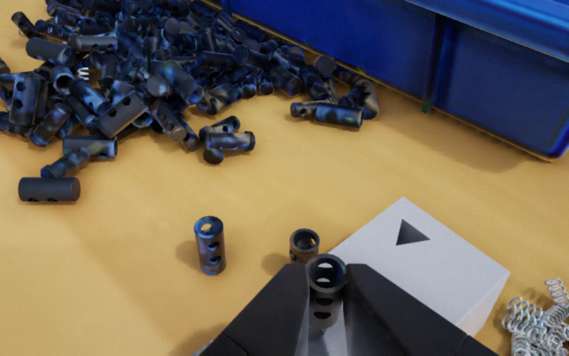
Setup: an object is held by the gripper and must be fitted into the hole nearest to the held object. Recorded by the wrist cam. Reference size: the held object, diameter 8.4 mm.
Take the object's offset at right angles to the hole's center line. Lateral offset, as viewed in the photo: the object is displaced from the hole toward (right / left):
Right
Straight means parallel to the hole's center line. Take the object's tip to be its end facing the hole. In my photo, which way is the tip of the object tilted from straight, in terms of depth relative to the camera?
Away from the camera
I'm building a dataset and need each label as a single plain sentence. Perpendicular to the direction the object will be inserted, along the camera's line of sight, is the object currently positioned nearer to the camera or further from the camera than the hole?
It is positioned nearer to the camera.
